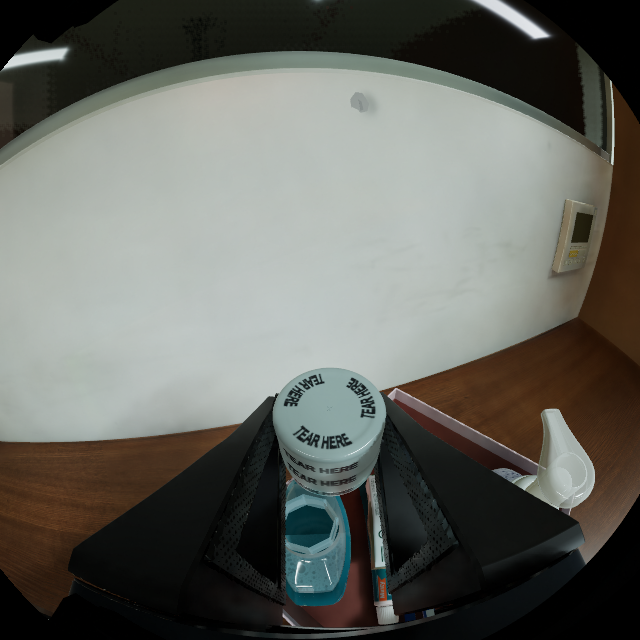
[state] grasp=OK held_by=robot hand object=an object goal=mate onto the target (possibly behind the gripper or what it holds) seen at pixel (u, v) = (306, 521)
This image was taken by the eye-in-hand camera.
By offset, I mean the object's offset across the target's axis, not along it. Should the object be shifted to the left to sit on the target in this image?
Yes
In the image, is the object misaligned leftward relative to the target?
No
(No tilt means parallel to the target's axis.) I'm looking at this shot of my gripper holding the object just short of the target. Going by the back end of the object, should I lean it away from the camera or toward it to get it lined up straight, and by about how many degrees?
Away from the camera, 6°
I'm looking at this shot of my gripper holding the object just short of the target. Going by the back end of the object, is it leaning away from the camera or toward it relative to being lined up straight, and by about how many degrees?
Toward the camera, 6°
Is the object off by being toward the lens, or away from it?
Away from the lens, 14.9 mm.
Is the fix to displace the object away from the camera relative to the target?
No
